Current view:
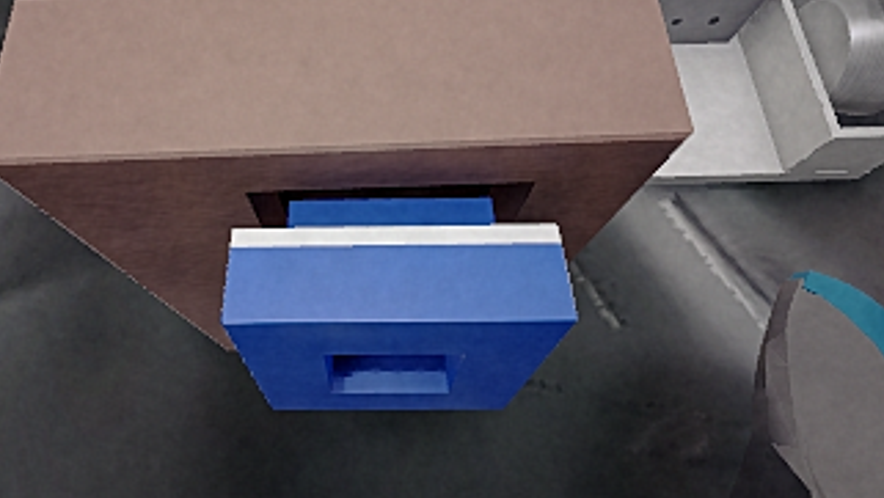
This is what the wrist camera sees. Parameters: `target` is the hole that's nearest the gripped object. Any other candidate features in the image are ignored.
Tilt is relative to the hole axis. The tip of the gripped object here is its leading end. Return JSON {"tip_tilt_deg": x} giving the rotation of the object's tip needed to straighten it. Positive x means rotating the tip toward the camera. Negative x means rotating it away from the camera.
{"tip_tilt_deg": 9}
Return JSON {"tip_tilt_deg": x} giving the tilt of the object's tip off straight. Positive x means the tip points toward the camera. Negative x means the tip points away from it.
{"tip_tilt_deg": -9}
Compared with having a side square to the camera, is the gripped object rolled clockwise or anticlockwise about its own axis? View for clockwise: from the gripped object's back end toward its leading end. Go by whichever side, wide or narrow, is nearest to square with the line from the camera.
Clockwise
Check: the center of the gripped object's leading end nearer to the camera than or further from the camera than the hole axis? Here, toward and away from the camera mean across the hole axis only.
Nearer
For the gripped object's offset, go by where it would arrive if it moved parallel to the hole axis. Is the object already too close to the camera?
Yes
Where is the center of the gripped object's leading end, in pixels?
(387, 247)
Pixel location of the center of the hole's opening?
(386, 240)
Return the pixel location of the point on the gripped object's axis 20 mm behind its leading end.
(390, 357)
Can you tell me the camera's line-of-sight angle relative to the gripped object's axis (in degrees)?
60°
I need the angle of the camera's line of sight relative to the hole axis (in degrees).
68°
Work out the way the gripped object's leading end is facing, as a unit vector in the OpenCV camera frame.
[0.00, -0.86, 0.50]
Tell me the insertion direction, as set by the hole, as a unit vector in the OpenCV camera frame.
[-0.01, -0.93, 0.37]
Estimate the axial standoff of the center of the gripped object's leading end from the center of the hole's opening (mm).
4.3 mm
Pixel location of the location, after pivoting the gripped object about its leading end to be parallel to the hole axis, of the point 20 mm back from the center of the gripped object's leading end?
(391, 361)
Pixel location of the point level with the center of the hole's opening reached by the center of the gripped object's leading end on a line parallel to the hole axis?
(386, 225)
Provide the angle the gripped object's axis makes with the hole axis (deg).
9°
